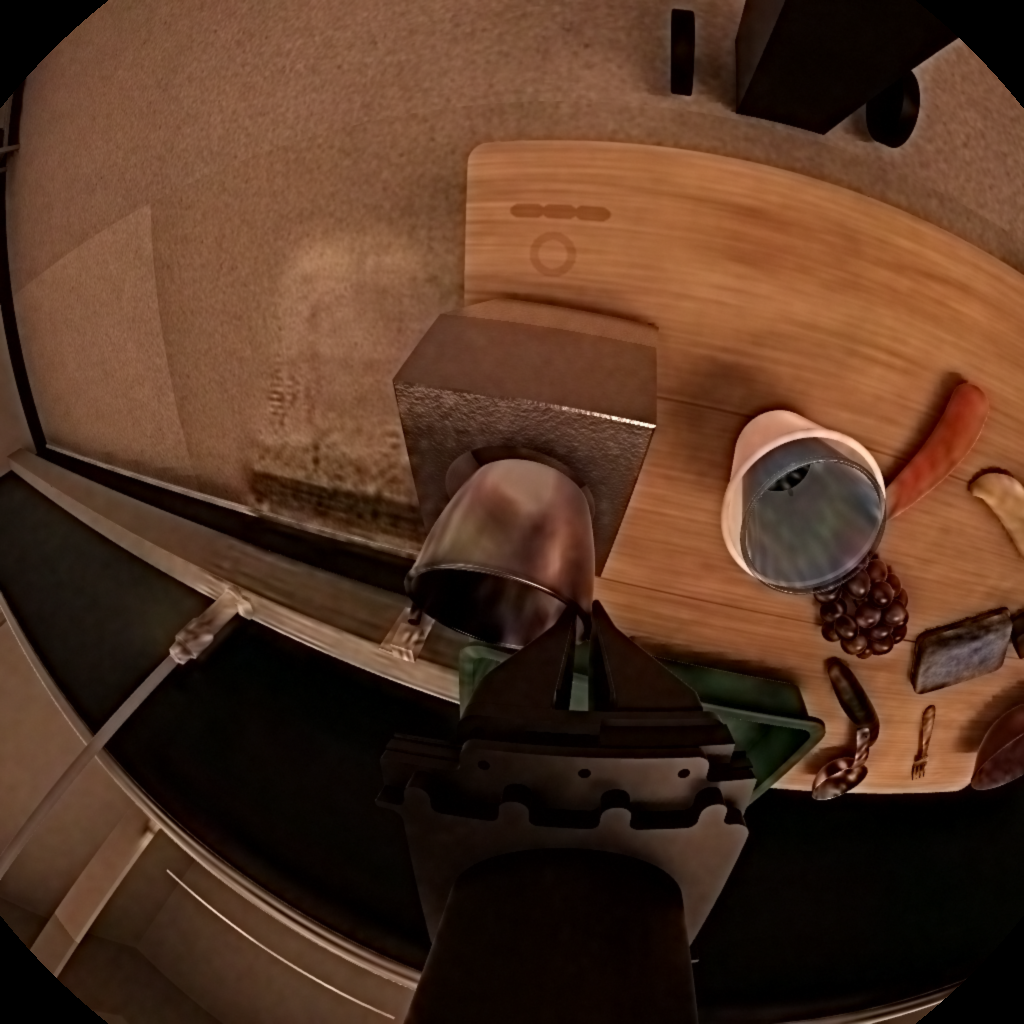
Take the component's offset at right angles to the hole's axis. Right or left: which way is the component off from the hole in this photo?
It's off to the right.
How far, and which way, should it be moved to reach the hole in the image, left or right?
4.0 mm left
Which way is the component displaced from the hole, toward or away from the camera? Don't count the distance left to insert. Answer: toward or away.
toward
